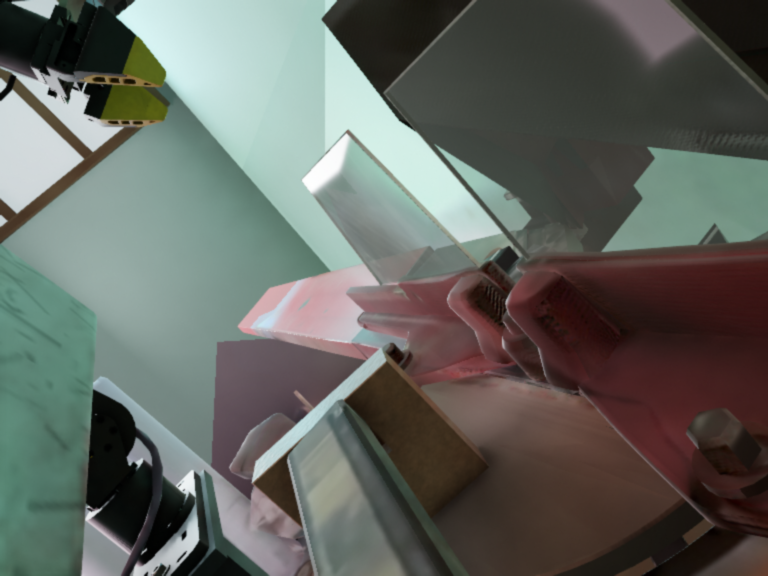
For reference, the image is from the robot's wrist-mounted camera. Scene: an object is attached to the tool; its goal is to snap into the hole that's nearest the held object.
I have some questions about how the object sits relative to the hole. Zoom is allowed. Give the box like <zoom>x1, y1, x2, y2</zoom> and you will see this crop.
<zoom>190, 196, 570, 576</zoom>
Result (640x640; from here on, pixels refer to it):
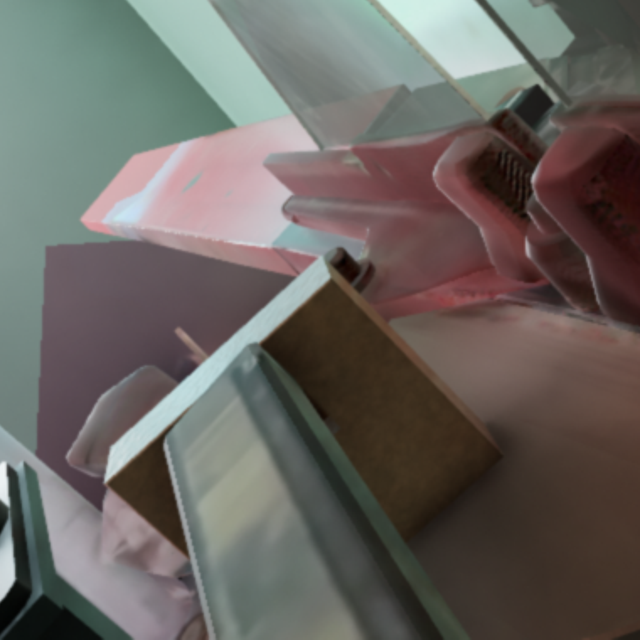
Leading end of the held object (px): [227, 409]
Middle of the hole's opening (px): [259, 452]
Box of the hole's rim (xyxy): [175, 375, 341, 527]
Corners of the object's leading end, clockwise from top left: [251, 338], [294, 376], [202, 481], [157, 444]
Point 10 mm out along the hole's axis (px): [261, 470]
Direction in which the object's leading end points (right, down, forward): [-0.32, -0.08, 0.94]
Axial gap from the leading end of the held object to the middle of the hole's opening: 4.5 mm
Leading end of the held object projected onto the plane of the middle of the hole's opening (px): [227, 402]
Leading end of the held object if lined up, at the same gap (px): [260, 460]
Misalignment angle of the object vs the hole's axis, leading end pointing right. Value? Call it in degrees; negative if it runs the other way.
-12
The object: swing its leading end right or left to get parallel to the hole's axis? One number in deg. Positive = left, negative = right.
-12
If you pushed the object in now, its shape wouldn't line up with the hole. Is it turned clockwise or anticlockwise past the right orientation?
It's turned anticlockwise past it.
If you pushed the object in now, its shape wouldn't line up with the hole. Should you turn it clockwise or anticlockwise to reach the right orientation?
Turn it clockwise.
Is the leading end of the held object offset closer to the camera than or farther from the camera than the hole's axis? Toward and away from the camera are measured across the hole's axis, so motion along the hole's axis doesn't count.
Closer
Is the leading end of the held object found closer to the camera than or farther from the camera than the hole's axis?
Closer
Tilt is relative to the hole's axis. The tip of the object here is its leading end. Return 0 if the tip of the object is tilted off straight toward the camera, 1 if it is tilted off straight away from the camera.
1
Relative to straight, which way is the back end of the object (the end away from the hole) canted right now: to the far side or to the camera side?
Camera side
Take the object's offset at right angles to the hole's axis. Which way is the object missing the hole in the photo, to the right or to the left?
It's missing it to the left.
